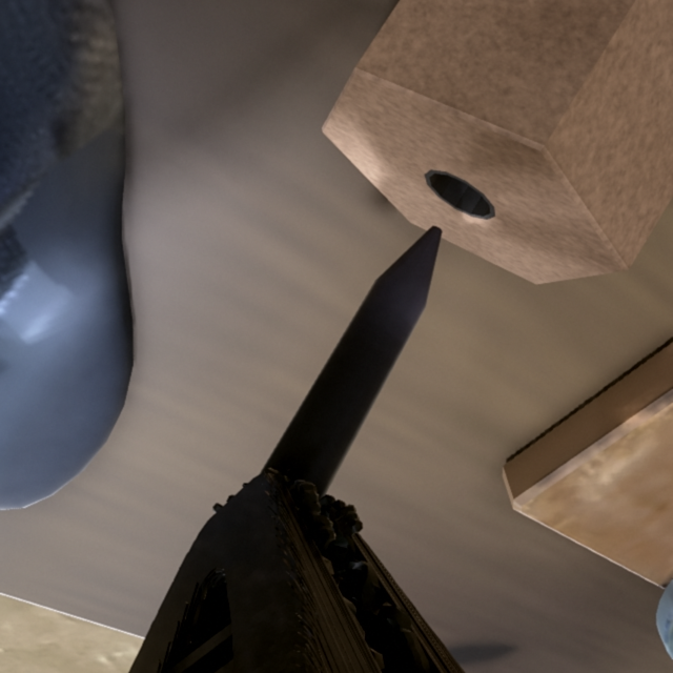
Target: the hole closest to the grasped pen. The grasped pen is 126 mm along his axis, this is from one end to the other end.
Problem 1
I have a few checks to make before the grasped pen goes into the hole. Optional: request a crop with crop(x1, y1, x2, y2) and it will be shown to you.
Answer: crop(310, 130, 590, 410)
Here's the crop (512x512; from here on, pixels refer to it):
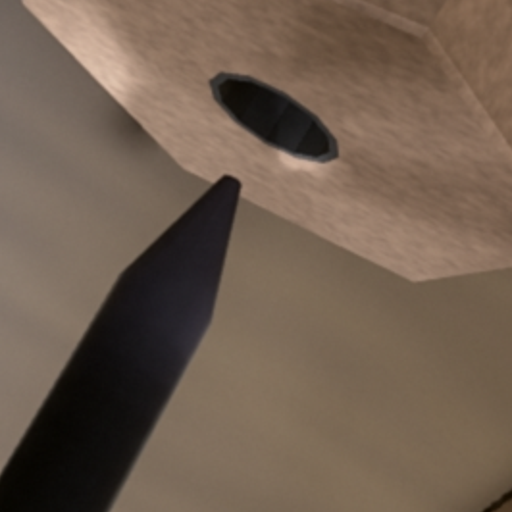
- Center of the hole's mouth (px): [273, 118]
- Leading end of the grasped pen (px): [231, 180]
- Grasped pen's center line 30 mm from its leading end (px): [66, 471]
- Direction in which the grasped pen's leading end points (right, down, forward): [0.49, -0.84, 0.23]
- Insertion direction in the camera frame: [0.54, -0.84, 0.10]
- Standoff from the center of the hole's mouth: 6 mm
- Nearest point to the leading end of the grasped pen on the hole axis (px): [238, 174]
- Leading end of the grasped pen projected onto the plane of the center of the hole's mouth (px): [266, 126]
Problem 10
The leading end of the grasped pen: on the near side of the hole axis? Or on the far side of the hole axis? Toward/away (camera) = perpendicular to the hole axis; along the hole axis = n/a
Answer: Far side
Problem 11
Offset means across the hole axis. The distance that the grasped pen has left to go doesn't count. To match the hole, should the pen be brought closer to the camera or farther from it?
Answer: Closer
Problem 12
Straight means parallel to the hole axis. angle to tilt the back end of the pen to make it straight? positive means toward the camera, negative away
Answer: -8°
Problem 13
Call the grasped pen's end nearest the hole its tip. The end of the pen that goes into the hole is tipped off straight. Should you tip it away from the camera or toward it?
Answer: toward
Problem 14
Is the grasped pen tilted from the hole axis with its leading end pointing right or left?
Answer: Left
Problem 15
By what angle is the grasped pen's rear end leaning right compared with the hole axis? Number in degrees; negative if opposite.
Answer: 3
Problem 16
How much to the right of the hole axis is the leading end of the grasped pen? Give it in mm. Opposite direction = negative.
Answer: 0
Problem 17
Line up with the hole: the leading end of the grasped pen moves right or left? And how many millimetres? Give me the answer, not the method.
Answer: 0 mm
